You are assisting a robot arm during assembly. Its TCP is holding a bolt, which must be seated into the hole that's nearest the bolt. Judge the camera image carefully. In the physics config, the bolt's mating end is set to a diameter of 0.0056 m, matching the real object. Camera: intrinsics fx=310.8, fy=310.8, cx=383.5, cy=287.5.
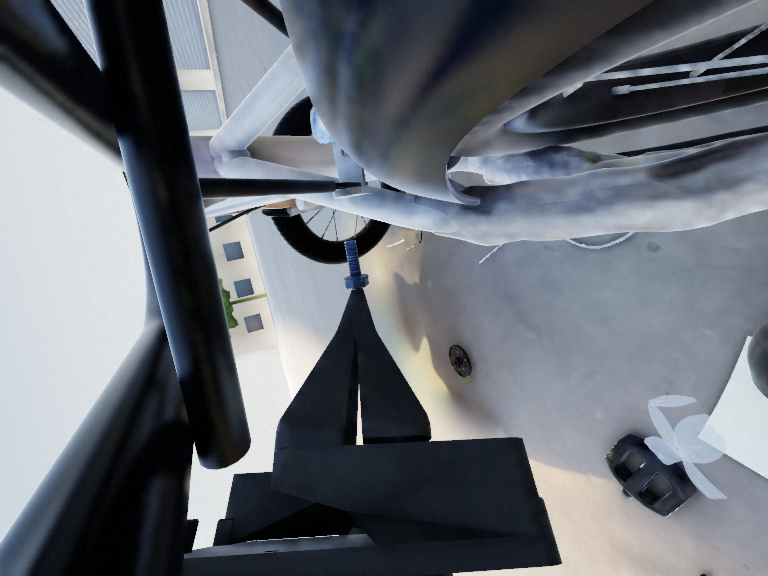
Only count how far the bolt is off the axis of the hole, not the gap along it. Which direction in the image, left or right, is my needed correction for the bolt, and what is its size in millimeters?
Right, 2.3 mm
